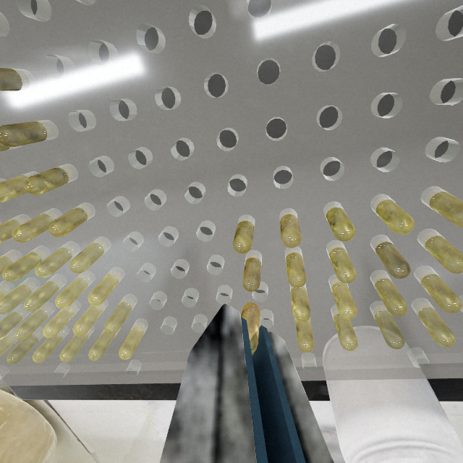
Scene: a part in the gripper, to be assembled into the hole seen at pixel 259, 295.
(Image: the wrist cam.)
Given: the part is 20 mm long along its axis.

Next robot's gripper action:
Swing the part's rear end 3° farther from the camera, pivoting on its leading end. Move the part 2.8 mm right and 10.0 mm farther from the camera. Then push it straight in.
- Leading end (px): (251, 305)
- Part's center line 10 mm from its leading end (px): (249, 327)
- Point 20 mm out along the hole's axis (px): (257, 334)
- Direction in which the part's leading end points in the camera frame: [0.13, -0.41, 0.90]
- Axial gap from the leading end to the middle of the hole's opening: 17.2 mm
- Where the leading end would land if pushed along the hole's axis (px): (254, 275)
